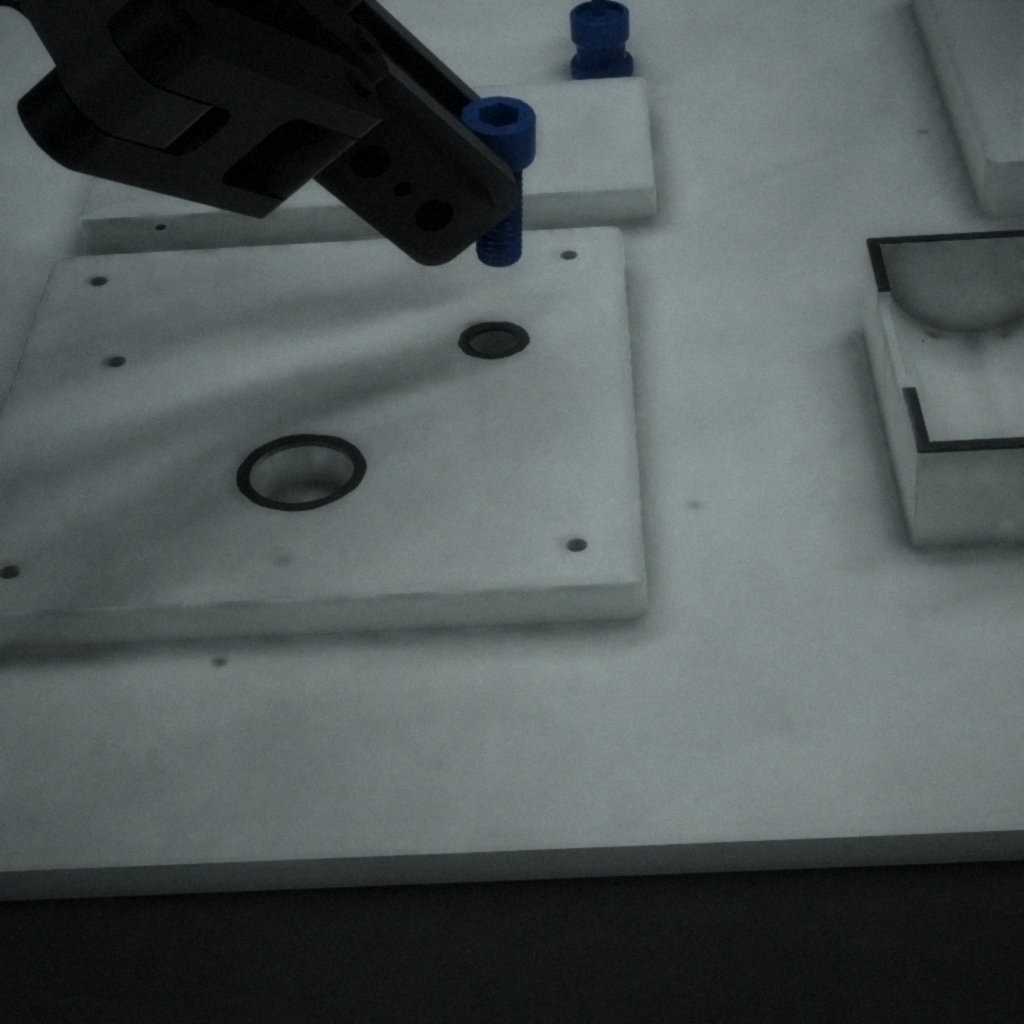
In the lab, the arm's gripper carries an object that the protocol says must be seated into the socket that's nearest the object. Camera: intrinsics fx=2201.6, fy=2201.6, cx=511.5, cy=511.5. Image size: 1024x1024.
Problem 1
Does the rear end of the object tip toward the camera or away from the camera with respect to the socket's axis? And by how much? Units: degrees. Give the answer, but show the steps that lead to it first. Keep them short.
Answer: If it were straight, the object would be seen about 60° from end-on
It's seen about 55° from end-on
Its rear end leans 60 - 55 = 5° toward the camera, so its lower end points away from the camera
Answer: Toward, 5 degrees
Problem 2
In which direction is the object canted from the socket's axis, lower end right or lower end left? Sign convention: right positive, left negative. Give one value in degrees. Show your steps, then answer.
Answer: Lower end at (498, 254)
20 mm back along its center line: (498, 157)
If it were straight, that would be at (490, 152)
The difference has a component of 7.4 px right
At about 5.84 px/mm, that's 7.4 / 5.84 = 1.3 mm
Its rear end leans asin(1.3 / 20) = 4° that way, so its lower end points left
Answer: -4
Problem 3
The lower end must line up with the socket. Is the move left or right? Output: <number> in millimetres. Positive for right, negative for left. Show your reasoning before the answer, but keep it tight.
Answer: Lower end at (498, 254), socket at (493, 339)
Gap along the axis ≈ 15.3 mm
Pushed straight in, it lands at (504, 327)
Its miss has a component of 12.1 px right
Scale that way ≈ 5.55 px/mm
Offset = 12.1 / 5.55 = 2.2 mm
Answer: -2.2
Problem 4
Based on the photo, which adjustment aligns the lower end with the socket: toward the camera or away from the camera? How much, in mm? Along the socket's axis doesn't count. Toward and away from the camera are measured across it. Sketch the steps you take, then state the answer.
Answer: Lower end at (498, 254), socket at (493, 339)
Gap along the axis ≈ 15.3 mm
Pushed straight in, it lands at (504, 327)
Its miss has a component of 11.2 px away from the camera
Scale that way ≈ 2.94 px/mm
Offset = 11.2 / 2.94 = 3.8 mm
Answer: Toward, 3.8 mm
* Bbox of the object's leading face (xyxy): [475, 241, 522, 267]
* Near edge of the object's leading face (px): (499, 267)
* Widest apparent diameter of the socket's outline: 49 px
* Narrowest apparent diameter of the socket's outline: 26 px
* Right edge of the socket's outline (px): (518, 337)
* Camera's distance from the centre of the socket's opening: 39.7 cm
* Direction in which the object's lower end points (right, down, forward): [0.00, 0.75, 0.66]
